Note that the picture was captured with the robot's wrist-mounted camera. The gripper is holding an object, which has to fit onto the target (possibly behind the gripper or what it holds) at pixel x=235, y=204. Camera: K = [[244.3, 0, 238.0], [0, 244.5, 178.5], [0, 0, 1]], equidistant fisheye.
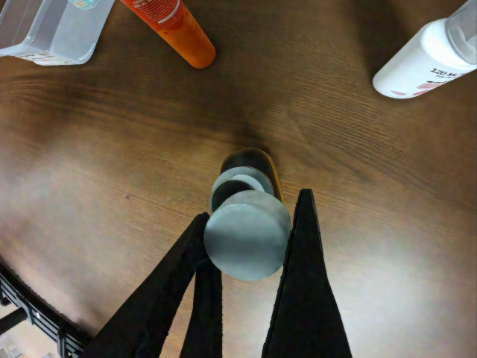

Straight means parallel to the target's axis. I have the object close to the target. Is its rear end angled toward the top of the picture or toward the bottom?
Bottom
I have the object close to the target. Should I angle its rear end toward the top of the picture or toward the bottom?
Top
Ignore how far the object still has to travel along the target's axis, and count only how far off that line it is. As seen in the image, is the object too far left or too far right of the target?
Too far right
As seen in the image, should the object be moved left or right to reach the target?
Left
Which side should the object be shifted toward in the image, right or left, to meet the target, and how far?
Left, 8 mm
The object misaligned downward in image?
Yes
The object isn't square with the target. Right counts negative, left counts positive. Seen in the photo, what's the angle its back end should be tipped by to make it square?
-3°
